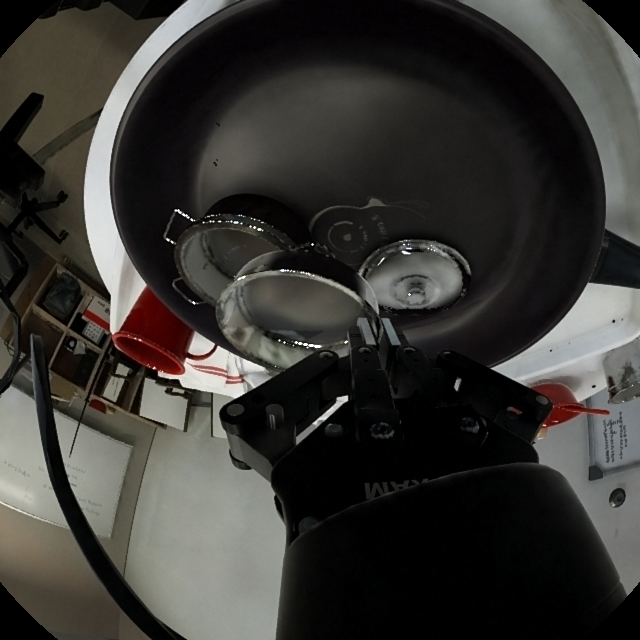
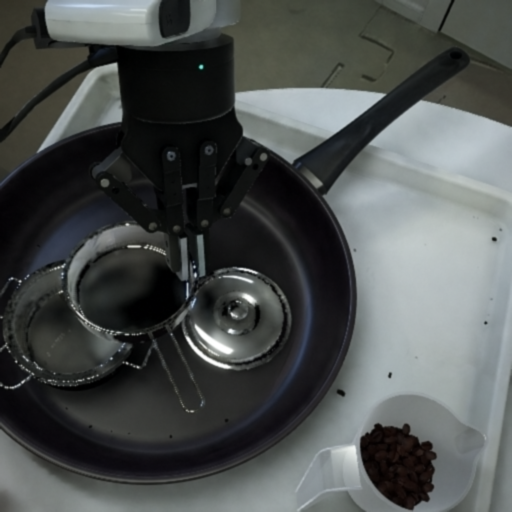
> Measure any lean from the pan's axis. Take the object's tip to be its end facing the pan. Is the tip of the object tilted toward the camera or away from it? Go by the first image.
away
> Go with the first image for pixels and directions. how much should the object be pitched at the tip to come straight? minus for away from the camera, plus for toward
+6°
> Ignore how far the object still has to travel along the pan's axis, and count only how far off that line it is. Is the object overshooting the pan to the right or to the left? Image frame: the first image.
left
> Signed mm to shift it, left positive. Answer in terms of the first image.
-21.5 mm
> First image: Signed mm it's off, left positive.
21.5 mm
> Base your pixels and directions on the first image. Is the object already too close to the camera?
No
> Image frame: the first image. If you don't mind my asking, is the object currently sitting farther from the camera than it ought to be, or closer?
farther
